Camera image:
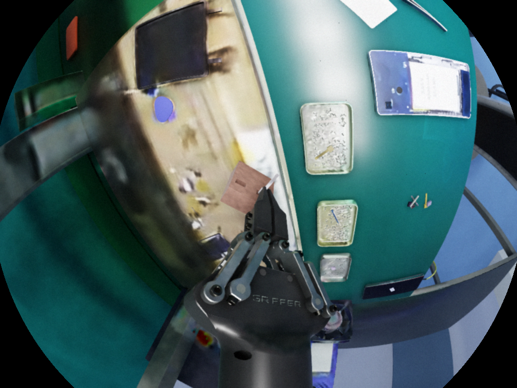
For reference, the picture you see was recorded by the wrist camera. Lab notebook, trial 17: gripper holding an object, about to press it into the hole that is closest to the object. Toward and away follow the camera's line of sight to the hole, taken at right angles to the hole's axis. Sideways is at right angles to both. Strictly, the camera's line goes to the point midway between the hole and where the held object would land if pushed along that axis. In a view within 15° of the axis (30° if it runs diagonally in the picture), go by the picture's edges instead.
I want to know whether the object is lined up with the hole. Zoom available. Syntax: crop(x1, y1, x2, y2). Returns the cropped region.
crop(230, 140, 330, 240)
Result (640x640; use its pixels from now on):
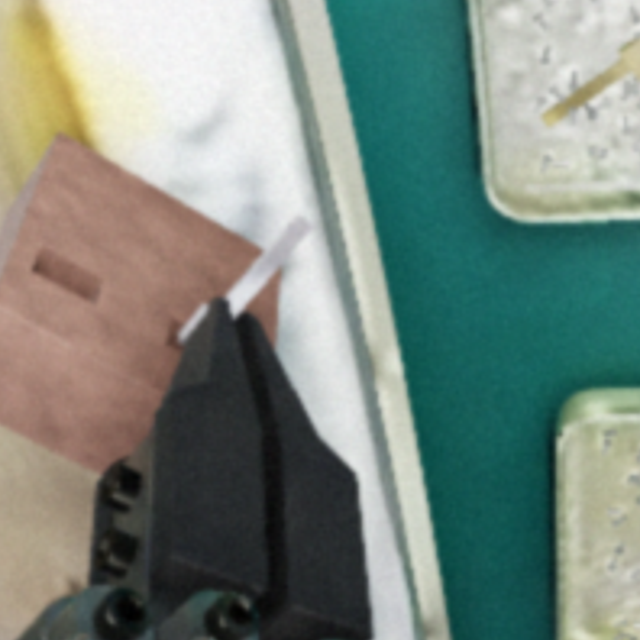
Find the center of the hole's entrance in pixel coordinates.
(198, 347)
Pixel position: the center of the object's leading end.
(198, 347)
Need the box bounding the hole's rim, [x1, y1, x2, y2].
[166, 317, 230, 377]
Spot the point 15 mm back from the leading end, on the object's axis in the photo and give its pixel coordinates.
(254, 283)
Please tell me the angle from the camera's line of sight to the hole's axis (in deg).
55°
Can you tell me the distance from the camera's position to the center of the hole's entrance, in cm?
18.8 cm
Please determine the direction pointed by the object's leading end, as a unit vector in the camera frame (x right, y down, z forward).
[-0.54, 0.63, 0.56]
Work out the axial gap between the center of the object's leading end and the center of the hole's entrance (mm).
3.8 mm
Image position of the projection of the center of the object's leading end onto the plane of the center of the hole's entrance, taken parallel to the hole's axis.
(185, 362)
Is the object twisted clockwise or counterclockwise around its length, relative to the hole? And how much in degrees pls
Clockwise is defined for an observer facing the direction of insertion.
Can't tell exactly from this view: somewhere between 1° clockwise and 30° counterclockwise. I'd look again from closer, or from another side.
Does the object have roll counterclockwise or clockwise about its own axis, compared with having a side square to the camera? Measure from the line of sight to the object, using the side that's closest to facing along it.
Counterclockwise
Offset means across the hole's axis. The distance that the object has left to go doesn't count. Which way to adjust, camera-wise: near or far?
Far.
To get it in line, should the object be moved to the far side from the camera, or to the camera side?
To the far side from the camera, 5.4 mm.
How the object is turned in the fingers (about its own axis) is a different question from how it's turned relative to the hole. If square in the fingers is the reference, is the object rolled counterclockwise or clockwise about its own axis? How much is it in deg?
Hard to tell from this view: probably between 17° clockwise and 14° counterclockwise. A closer look or another angle would help.
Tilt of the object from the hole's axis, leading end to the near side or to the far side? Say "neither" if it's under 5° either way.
neither
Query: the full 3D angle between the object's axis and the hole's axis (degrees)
2°
